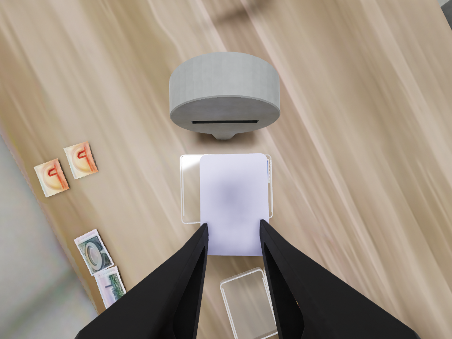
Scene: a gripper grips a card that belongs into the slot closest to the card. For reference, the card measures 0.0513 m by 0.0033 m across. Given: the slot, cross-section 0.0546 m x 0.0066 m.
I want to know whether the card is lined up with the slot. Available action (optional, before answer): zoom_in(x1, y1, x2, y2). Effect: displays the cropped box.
zoom_in(140, 50, 340, 250)
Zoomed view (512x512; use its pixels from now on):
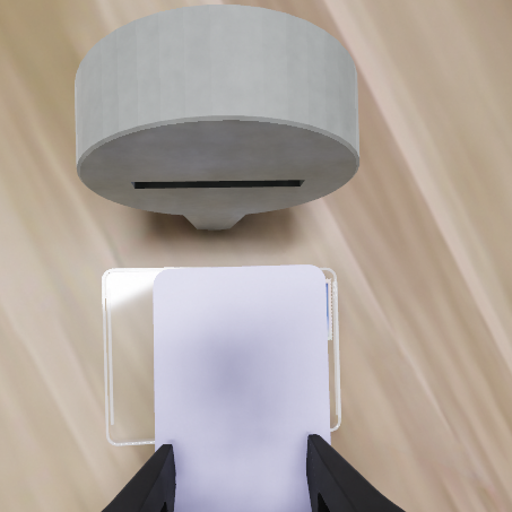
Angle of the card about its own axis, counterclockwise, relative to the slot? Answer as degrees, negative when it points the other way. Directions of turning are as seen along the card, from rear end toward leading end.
6
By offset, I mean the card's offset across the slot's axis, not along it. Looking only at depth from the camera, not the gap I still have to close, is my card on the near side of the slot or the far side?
It's on the near side.
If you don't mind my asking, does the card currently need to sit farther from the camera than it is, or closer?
farther
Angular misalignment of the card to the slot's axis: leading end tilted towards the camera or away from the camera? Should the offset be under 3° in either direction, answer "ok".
ok
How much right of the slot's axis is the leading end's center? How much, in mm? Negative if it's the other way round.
5
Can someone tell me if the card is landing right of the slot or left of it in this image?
It's landing right of it.
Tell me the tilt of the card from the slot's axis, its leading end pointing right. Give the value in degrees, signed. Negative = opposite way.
0
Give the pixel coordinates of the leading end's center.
(237, 267)
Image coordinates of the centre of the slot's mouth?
(218, 184)
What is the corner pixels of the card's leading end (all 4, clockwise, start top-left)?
(157, 269), (319, 264), (317, 265), (160, 270)
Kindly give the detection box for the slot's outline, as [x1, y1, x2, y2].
[130, 179, 305, 188]
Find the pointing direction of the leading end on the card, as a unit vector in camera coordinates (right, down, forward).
[-0.02, -1.00, 0.04]
